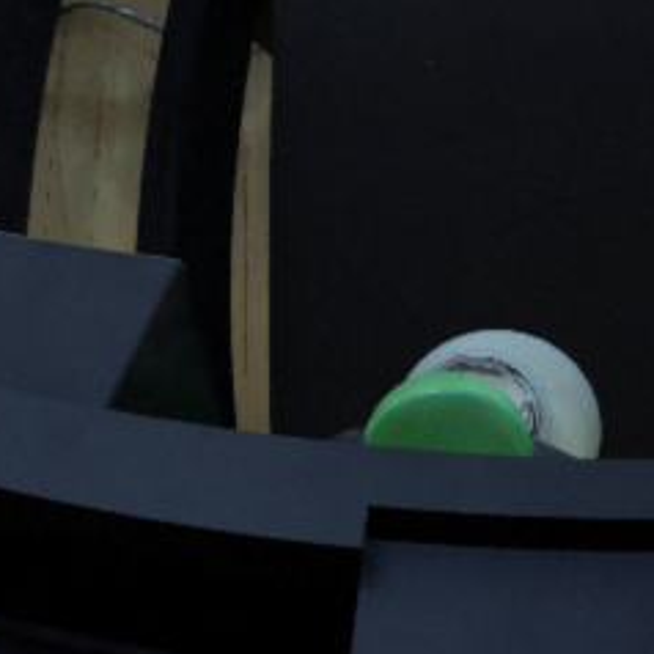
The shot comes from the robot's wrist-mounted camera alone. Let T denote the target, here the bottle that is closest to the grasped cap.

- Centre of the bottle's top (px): (468,413)
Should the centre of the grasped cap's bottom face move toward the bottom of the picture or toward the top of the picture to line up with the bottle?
Up
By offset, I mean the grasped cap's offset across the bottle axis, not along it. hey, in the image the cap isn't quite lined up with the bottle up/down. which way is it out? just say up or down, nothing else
down
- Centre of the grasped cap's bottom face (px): (446,450)
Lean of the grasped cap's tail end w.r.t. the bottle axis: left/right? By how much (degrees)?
Can't tell exactly from this view: somewhere between 25.0° left and 12.0° right. I'd look again from closer, or from another side.
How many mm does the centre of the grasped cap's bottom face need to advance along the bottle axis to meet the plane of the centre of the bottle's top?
Can't tell exactly when looking along the axis: probably 0 to 17 mm. A side view would settle it.
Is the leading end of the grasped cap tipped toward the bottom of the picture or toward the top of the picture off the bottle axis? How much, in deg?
Hard to tell from this view: somewhere between 42.0° up and 5.0° up. I'd look again from closer, or from another side.
